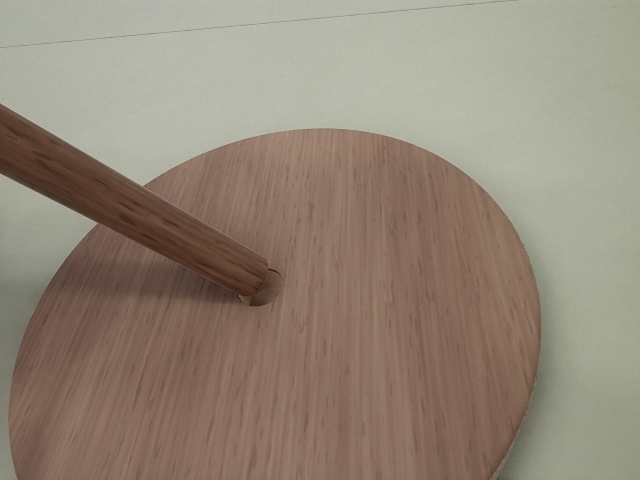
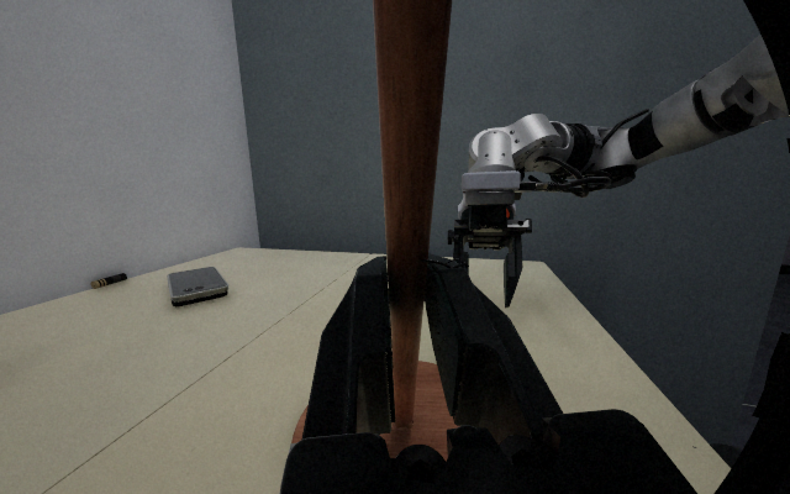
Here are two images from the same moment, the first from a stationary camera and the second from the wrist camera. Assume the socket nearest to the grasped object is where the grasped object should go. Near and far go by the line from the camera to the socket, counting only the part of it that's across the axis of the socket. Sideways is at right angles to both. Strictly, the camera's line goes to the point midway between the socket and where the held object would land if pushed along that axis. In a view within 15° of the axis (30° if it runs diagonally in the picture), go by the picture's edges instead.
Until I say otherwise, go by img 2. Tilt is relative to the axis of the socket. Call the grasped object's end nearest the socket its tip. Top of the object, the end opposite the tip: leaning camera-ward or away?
Camera-ward
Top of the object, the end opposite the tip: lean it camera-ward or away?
Away
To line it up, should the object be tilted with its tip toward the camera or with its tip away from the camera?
Tilt it 33° with its tip toward the camera.
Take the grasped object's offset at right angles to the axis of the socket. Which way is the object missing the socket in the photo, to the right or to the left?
It's missing it to the right.
